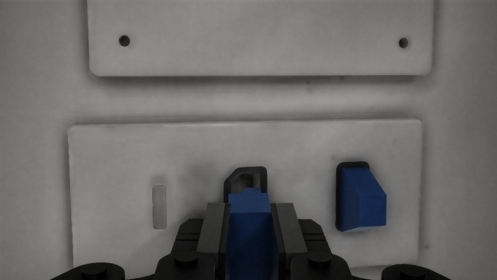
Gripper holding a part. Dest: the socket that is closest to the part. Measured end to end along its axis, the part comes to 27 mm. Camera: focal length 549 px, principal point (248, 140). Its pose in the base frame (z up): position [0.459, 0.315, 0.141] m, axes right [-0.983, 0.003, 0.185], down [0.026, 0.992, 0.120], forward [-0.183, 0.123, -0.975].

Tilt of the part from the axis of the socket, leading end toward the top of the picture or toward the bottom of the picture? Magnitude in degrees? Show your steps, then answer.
Leading end at (248, 213)
20 mm back along its center line: (249, 238)
If it were straight, that would be at (261, 231)
The difference has a component of 6.5 px toward the bottom of the picture
At about 3.38 px/mm, that's 6.5 / 3.38 = 1.9 mm
Its rear end leans asin(1.9 / 20) = 5° that way, so its leading end points toward the top of the picture
Final answer: up, 5°
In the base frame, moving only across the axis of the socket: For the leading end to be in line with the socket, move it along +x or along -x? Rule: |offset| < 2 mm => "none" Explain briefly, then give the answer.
Move right ≈ -0.7 mm, along [-1.00, 0.00, 0.00]
Move toward the bottom of the picture ≈ -3.6 mm, along [0.00, 1.00, 0.00]
x: -0.7 × -1.0 + -3.6 × 0.0 = 0.7 mm
Final answer: none
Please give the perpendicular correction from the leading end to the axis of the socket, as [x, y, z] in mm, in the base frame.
[0.7, -3.6, 0.0]
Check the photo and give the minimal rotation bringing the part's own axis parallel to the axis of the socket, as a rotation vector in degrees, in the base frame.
[6, -10, 0]
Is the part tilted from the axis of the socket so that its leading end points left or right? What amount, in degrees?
right, 10°
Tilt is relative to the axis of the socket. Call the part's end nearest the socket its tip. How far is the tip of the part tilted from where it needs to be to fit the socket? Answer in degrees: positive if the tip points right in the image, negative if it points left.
+10°
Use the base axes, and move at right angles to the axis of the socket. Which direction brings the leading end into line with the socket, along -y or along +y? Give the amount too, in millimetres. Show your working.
Move right ≈ -0.7 mm, along [-1.00, 0.00, 0.00]
Move toward the bottom of the picture ≈ -3.6 mm, along [0.00, 1.00, 0.00]
y: -0.7 × 0.0 + -3.6 × 1.0 = -3.6 mm
Final answer: -y, 3.6 mm
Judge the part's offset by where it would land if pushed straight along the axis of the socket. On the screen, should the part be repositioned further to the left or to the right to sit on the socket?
It should be repositioned further to the left.
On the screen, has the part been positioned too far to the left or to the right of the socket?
It has been positioned too far to the right.
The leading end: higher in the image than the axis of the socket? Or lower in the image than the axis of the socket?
lower
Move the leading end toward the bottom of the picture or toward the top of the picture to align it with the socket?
up
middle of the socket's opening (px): (245, 202)
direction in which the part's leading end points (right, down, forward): [-0.01, -0.22, 0.98]
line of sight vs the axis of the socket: 17°
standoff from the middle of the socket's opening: 1.5 mm
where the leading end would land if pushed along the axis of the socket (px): (247, 212)
